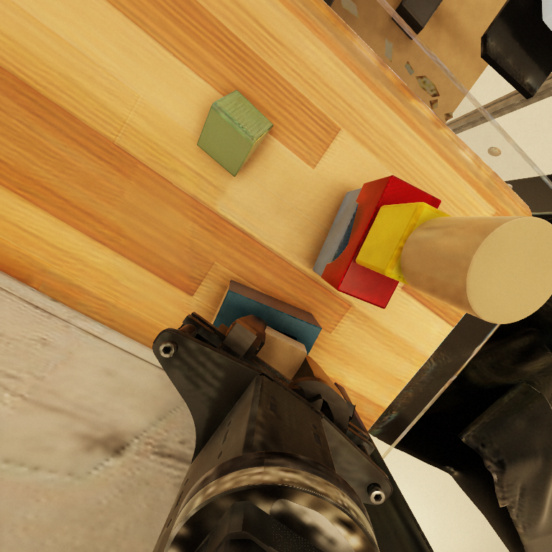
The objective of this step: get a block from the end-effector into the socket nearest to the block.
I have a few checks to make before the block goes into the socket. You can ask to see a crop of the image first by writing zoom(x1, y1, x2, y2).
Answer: zoom(200, 280, 340, 420)
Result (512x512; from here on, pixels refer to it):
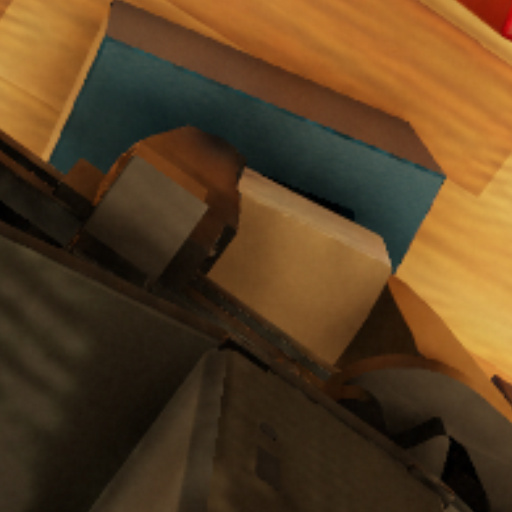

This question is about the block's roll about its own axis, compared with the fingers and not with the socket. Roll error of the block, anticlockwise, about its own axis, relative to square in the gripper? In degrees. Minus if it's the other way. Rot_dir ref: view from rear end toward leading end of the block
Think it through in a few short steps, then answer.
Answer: Across its leading end, its midline runs from (193, 234) to (346, 312)
Square in the fingers, that would run from (200, 223) to (339, 323)
So it's rolled about 8° anticlockwise
Answer: 8

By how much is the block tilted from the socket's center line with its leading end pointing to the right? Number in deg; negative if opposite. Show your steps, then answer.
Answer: Leading end at (270, 273)
10 mm back along its center line: (269, 297)
If it were straight, that would be at (276, 306)
The difference has a component of 6.1 px to the left
At about 6.21 px/mm, that's 6.1 / 6.21 = 1.0 mm
Its rear end leans asin(1.0 / 10) = 6° that way, so its leading end points to the right
Answer: 6

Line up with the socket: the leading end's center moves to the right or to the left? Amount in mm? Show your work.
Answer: Leading end at (270, 273), socket at (240, 256)
Gap along the axis ≈ 5.5 mm
Pushed straight in, it lands at (266, 257)
Its miss has a component of 25.3 px to the right
Scale that way ≈ 5.64 px/mm
Offset = 25.3 / 5.64 = 4.5 mm
Answer: 4.5 mm left

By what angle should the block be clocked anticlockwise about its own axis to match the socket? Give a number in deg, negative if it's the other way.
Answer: 2

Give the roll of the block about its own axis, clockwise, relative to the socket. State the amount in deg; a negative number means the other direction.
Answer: 2

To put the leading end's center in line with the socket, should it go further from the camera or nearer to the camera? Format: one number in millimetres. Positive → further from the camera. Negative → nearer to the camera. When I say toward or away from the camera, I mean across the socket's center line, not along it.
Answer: -1.1

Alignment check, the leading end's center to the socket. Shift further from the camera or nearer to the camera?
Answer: nearer

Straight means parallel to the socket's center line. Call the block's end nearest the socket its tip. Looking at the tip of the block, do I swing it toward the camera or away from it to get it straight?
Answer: Toward

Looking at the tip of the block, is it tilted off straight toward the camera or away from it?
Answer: Away
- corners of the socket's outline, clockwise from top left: (196, 148), (357, 212), (282, 358), (122, 302)
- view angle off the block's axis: 22 degrees
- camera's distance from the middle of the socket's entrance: 16.8 cm
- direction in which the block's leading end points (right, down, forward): [0.01, -0.07, 1.00]
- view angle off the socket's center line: 30 degrees
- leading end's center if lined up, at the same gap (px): (243, 273)
